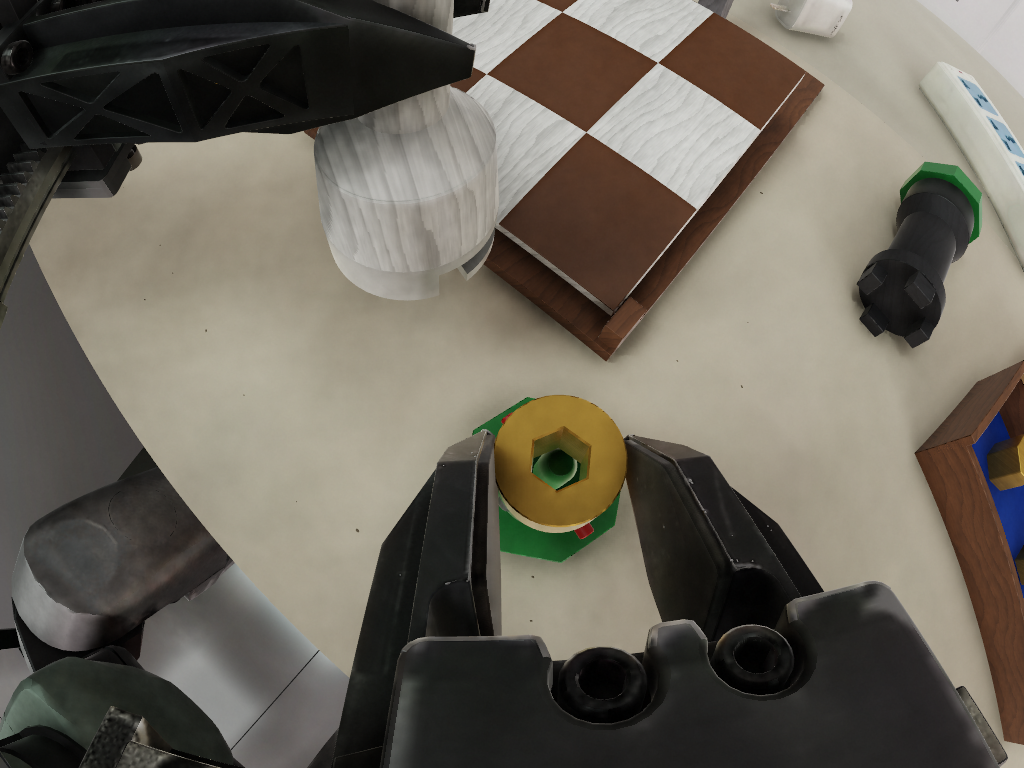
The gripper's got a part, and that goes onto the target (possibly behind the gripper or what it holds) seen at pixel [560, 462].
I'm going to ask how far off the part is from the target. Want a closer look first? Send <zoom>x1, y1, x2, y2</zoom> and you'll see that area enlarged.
<zoom>430, 380, 620, 570</zoom>
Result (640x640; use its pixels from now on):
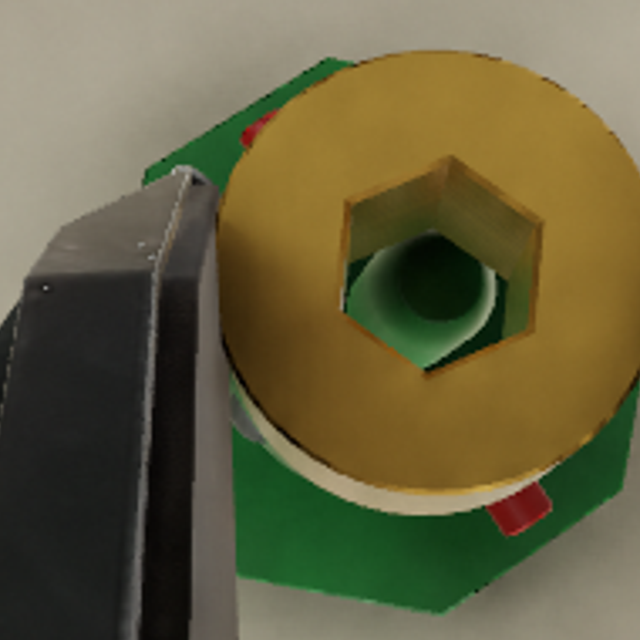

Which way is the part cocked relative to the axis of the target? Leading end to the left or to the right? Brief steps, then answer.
Leading end at (423, 319)
10 mm back along its center line: (432, 289)
If it were straight, that would be at (448, 296)
The difference has a component of 16.2 px to the left
At about 16.38 px/mm, that's 16.2 / 16.38 = 1.0 mm
Its rear end leans asin(1.0 / 10) = 6° that way, so its leading end points to the right
Answer: Right

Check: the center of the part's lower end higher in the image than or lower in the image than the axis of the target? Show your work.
Leading end at (423, 319), target at (439, 278)
Gap along the axis ≈ 2.4 mm
Pushed straight on, it lands at (417, 323)
Its miss has a component of 45.0 px toward the bottom of the picture
Scale that way ≈ 14.63 px/mm
Offset = 45.0 / 14.63 = 3.1 mm
Answer: Lower
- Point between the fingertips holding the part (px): (422, 245)
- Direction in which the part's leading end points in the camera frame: [0.03, 0.35, 0.94]
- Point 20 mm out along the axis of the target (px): (496, 222)
